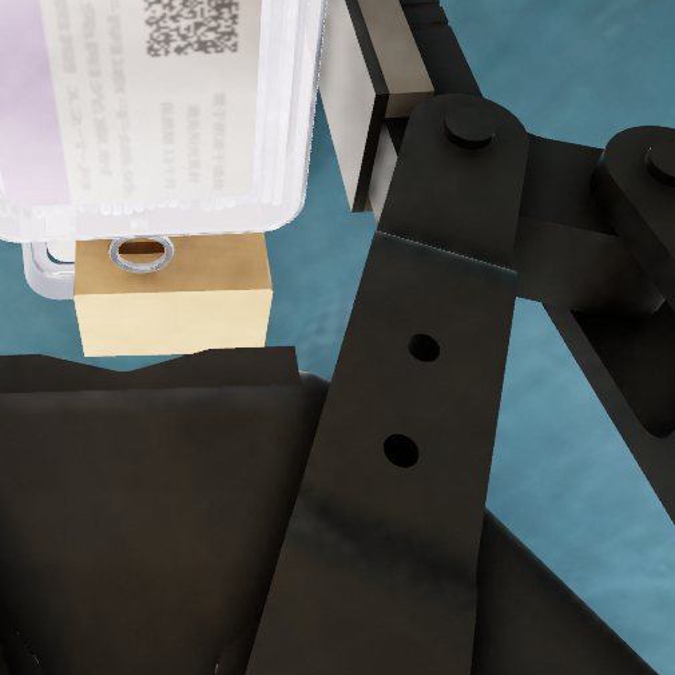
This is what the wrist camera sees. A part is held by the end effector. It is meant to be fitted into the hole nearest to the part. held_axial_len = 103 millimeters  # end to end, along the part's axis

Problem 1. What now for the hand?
Swing the part's rear end 7° towards the camera, pivoting on its leading end. Move the part 6 mm away from the camera. Then guide it straight in.

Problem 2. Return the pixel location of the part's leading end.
(143, 271)

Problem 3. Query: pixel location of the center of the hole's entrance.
(140, 247)

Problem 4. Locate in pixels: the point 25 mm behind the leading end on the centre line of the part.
(136, 184)

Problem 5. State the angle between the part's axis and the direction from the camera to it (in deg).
38

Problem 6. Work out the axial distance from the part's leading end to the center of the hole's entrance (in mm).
1

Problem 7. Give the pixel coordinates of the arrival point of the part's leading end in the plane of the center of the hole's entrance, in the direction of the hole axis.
(143, 274)
